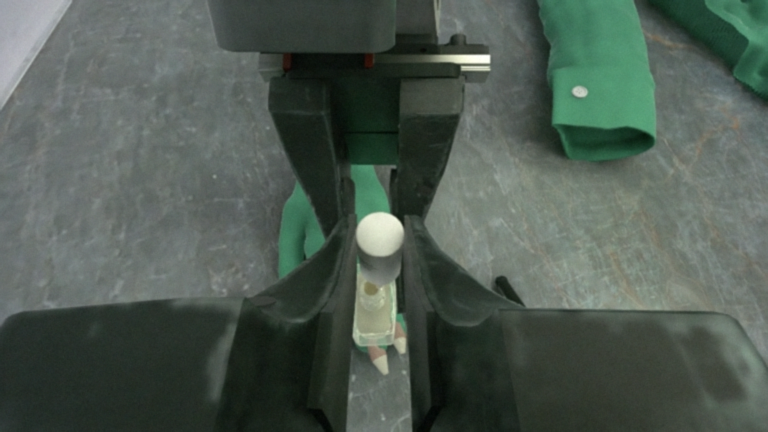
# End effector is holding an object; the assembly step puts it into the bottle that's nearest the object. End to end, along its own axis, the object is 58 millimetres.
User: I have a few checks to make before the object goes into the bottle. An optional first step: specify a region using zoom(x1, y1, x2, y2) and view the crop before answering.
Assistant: zoom(320, 240, 420, 340)
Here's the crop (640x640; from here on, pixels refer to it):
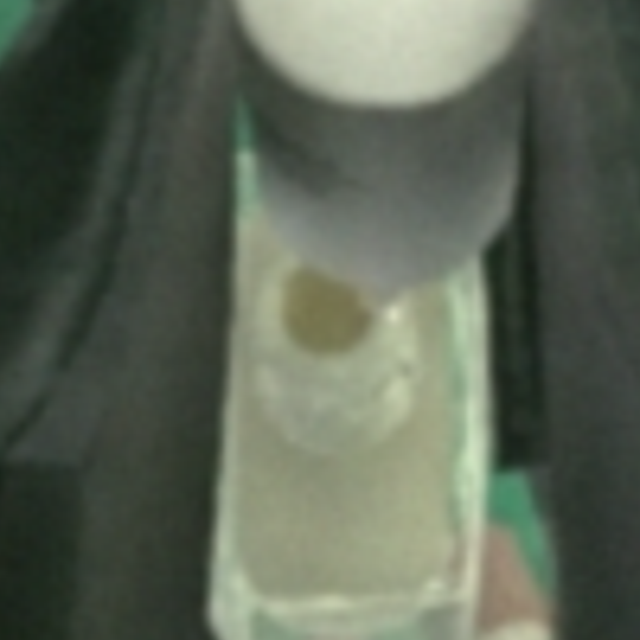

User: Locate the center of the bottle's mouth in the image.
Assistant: [328, 304]

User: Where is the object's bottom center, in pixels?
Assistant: [388, 293]

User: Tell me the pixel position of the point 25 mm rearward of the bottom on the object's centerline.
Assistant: [386, 175]

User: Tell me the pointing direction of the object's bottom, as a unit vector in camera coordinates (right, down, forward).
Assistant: [0.00, 0.43, 0.90]

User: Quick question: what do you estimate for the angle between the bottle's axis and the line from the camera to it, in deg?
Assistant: 19.9

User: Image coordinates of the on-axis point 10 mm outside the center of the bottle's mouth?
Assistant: [322, 252]

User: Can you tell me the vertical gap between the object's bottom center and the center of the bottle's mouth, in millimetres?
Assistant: 2.1

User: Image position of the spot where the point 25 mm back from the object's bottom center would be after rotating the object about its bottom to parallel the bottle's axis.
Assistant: [379, 150]

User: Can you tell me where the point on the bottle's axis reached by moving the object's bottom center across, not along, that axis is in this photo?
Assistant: [327, 293]

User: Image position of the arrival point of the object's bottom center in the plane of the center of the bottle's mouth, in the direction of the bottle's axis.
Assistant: [388, 304]

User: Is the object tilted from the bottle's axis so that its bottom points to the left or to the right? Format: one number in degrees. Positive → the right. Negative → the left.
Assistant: -0.6

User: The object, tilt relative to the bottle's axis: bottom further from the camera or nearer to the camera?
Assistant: Further

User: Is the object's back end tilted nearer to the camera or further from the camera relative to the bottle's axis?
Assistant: Nearer
